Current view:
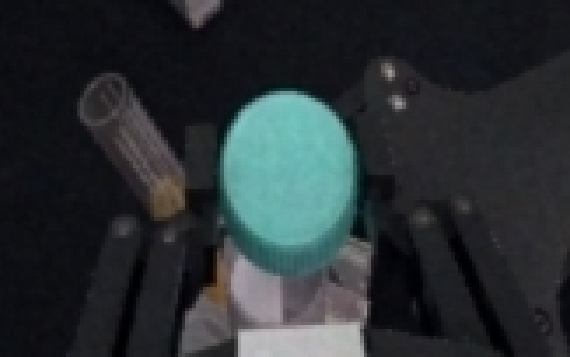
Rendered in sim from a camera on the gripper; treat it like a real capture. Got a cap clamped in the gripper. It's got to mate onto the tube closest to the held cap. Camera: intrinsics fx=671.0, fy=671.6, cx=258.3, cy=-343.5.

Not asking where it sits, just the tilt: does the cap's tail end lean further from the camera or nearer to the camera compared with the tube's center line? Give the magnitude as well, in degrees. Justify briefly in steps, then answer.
Bottom at (287, 187)
10 mm back along its center line: (287, 170)
If it were straight, that would be at (287, 165)
The difference has a component of 4.5 px nearer to the camera
At about 4.66 px/mm, that's 4.5 / 4.66 = 1.0 mm
Its tail end leans asin(1.0 / 10) = 6° that way, so its bottom points further from the camera
Answer: nearer, 6°
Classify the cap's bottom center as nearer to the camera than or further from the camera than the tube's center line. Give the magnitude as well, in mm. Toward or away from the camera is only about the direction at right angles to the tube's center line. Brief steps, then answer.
Bottom at (287, 187), tube at (274, 258)
Gap along the axis ≈ 29.2 mm
Pushed straight on, it lands at (287, 246)
Its miss has a component of 11.7 px further from the camera
Scale that way ≈ 4.64 px/mm
Offset = 11.7 / 4.64 = 2.5 mm
Answer: further, 2.5 mm
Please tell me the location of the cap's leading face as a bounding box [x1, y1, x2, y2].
[219, 112, 356, 277]
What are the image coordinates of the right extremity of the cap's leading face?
(356, 188)
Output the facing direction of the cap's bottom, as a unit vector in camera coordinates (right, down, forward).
[0.01, 0.85, 0.53]
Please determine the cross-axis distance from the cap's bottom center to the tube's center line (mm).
4.2 mm
